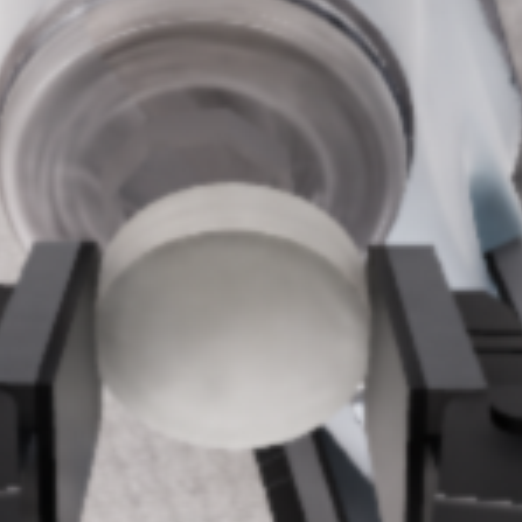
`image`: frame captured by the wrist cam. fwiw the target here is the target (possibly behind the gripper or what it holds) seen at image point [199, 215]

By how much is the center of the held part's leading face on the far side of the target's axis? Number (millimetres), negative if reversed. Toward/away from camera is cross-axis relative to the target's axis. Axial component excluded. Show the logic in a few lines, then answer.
Leading end at (232, 296), target at (199, 215)
Gap along the axis ≈ 18.4 mm
Pushed straight on, it lands at (231, 199)
Its miss has a component of 16.2 px to the near side
Scale that way ≈ 6.69 px/mm
Offset = 16.2 / 6.69 = 2.4 mm
Answer: -2.4
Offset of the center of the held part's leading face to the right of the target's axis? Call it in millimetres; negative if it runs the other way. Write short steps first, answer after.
Leading end at (232, 296), target at (199, 215)
Gap along the axis ≈ 18.4 mm
Pushed straight on, it lands at (231, 199)
Its miss has a component of 32.4 px right
Scale that way ≈ 8.19 px/mm
Offset = 32.4 / 8.19 = 4.0 mm
Answer: 4.0
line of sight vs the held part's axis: 38°
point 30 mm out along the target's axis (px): (194, 385)
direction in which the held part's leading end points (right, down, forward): [0.03, -0.48, 0.88]
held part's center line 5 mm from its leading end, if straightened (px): (232, 326)
